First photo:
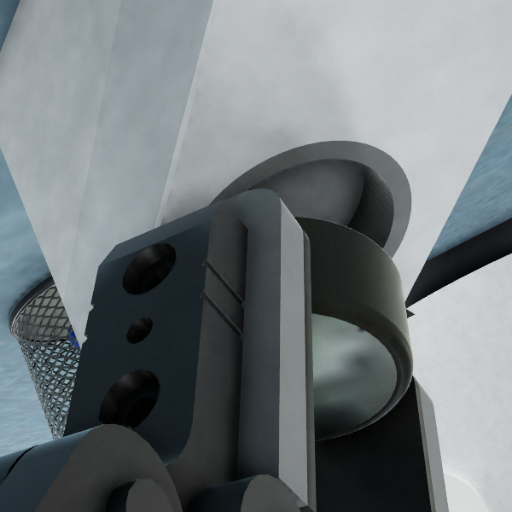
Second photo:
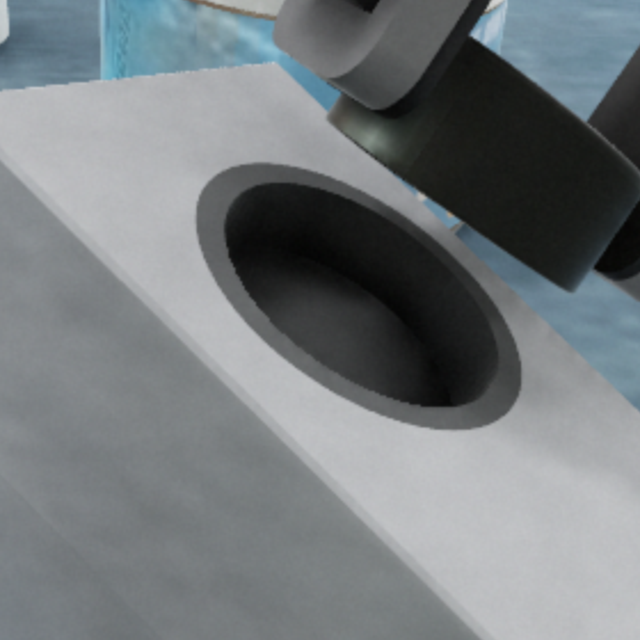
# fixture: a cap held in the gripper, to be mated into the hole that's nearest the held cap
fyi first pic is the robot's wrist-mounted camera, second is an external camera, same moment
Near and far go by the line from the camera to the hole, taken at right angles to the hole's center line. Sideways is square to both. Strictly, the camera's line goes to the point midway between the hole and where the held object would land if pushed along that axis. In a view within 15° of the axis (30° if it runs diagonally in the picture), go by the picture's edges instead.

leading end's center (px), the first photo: x=286, y=293
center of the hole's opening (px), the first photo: x=297, y=248
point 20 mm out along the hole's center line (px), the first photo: x=367, y=347
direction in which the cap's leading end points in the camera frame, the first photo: [0.06, -0.70, 0.71]
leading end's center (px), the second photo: x=446, y=214
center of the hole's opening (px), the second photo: x=368, y=291
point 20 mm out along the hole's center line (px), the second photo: x=480, y=136
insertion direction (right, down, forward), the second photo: [-0.58, 0.65, 0.49]
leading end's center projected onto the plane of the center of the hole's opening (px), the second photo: x=399, y=278
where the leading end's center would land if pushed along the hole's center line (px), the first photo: x=258, y=251
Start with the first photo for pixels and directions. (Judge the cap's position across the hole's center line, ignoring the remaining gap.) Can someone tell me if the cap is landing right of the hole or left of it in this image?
It's landing left of it.
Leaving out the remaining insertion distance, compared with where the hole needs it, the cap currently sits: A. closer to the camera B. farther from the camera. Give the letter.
A
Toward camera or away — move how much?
4.2 mm away from the camera.
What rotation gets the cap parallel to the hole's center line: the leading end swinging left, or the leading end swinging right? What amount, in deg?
left, 22°
